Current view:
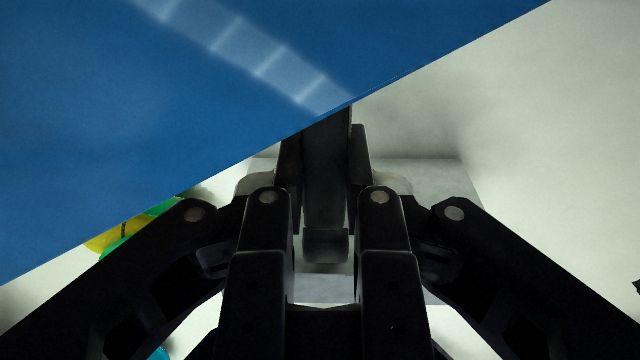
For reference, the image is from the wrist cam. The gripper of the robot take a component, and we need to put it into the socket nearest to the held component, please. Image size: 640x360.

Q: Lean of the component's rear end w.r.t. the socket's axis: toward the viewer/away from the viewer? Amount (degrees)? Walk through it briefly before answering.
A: Leading end at (323, 213)
50 mm back along its center line: (323, 126)
If it were straight, that would be at (322, 111)
The difference has a component of 12.9 px toward the viewer
At about 1.39 px/mm, that's 12.9 / 1.39 = 9.3 mm
Its rear end leans asin(9.3 / 50) = 11° that way, so its leading end points away from the viewer
Final answer: Toward, 11°

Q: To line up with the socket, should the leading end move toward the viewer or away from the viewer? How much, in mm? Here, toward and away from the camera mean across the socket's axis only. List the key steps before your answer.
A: Leading end at (323, 213), socket at (325, 244)
Gap along the axis ≈ 13.5 mm
Pushed straight in, it lands at (323, 234)
Its miss has a component of 9.6 px away from the viewer
Scale that way ≈ 1.62 px/mm
Offset = 9.6 / 1.62 = 5.9 mm
Final answer: Toward, 5.9 mm

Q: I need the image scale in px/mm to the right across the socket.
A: 2.2

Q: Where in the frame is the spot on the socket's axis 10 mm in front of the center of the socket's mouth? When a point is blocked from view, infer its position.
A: (324, 228)

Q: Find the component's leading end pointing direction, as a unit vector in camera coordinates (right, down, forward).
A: [0.01, 0.66, 0.75]

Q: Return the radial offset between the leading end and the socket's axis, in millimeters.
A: 6.0 mm
